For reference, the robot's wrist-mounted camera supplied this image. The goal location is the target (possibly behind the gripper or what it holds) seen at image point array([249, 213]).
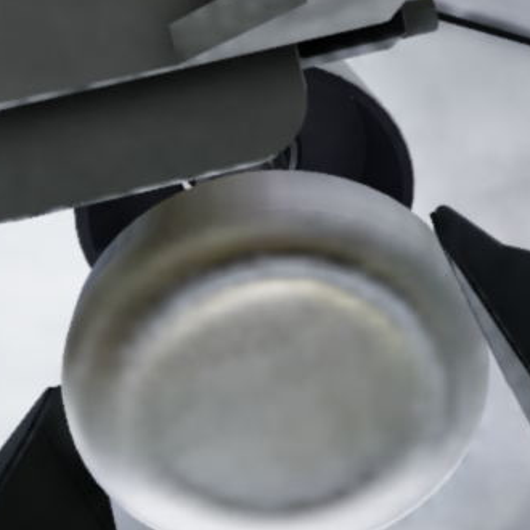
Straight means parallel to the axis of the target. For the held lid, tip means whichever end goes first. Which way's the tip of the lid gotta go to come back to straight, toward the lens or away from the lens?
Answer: Toward

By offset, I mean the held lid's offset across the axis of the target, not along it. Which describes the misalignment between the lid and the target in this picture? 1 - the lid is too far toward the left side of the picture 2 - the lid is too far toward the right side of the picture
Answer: 1

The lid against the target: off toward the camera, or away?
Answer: away

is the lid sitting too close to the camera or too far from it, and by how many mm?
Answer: too far from the camera, 5 mm

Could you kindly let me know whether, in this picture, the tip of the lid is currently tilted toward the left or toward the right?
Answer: The tip is tilted toward the right.

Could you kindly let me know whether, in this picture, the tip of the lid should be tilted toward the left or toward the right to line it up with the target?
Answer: The tip should be tilted toward the left.
